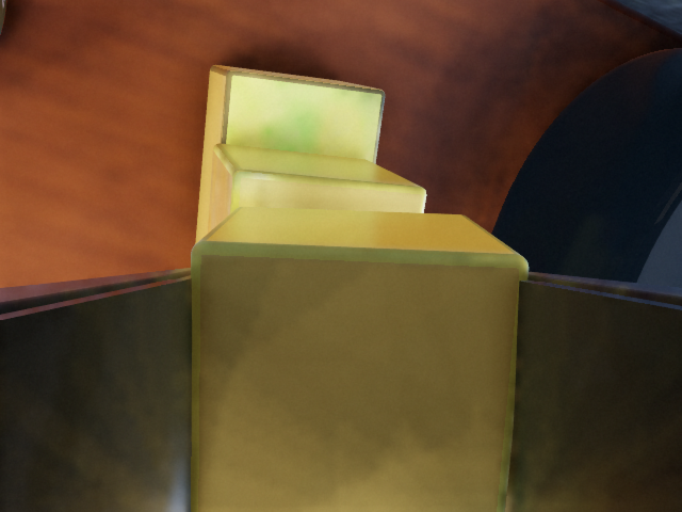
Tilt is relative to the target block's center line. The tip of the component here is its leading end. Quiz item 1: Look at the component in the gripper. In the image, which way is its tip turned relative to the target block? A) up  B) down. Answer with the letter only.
B
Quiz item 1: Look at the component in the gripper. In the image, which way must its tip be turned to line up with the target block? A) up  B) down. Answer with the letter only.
A
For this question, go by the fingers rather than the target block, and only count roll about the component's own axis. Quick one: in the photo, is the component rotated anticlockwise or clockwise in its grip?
It's rotated clockwise in its grip.
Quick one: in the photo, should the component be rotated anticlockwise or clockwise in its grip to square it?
It should be rotated anticlockwise in its grip.
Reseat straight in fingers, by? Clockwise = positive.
-2°
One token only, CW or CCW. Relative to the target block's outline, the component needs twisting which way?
CW
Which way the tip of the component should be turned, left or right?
It should be turned to the left.
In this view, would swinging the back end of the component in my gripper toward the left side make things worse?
Yes
